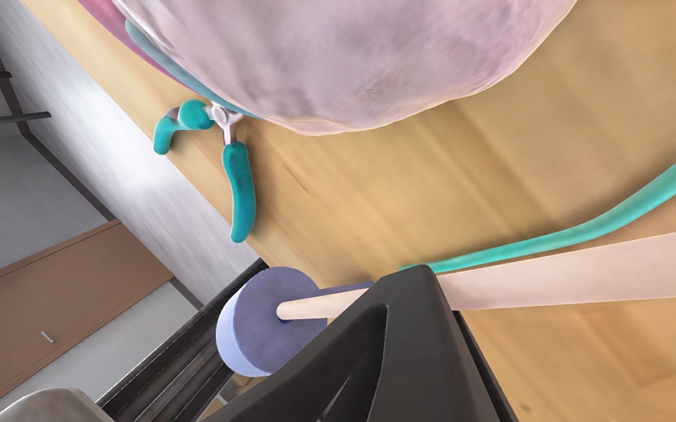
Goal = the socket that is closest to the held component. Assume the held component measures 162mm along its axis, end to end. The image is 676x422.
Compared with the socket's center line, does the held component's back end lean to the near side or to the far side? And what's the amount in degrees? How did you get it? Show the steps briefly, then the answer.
Leading end at (281, 311)
50 mm back along its center line: (346, 302)
If it were straight, that would be at (340, 279)
The difference has a component of 3.4 px to the near side
At about 2.31 px/mm, that's 3.4 / 2.31 = 1.5 mm
Its back end leans asin(1.5 / 50) = 2° that way, so its leading end points to the far side
Answer: 2° to the near side
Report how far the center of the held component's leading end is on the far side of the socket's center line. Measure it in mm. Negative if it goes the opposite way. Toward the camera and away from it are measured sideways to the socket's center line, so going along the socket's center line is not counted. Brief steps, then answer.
Leading end at (281, 311), socket at (285, 314)
Gap along the axis ≈ 9.8 mm
Pushed straight in, it lands at (273, 315)
Its miss has a component of 11.8 px to the near side
Scale that way ≈ 1.89 px/mm
Offset = 11.8 / 1.89 = 6.2 mm
Answer: -6.2
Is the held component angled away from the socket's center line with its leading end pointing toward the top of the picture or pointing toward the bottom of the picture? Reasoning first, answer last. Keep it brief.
Leading end at (281, 311)
50 mm back along its center line: (346, 302)
If it were straight, that would be at (340, 279)
The difference has a component of 23.5 px toward the bottom of the picture
At about 3.09 px/mm, that's 23.5 / 3.09 = 7.6 mm
Its back end leans asin(7.6 / 50) = 9° that way, so its leading end points toward the top of the picture
Answer: up
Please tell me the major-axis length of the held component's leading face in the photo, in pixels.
14
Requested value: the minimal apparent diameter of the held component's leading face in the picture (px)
12
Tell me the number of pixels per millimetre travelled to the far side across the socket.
1.8
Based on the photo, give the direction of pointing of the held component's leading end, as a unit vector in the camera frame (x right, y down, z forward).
[-0.60, 0.36, 0.71]
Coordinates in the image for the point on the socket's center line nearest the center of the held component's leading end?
(294, 309)
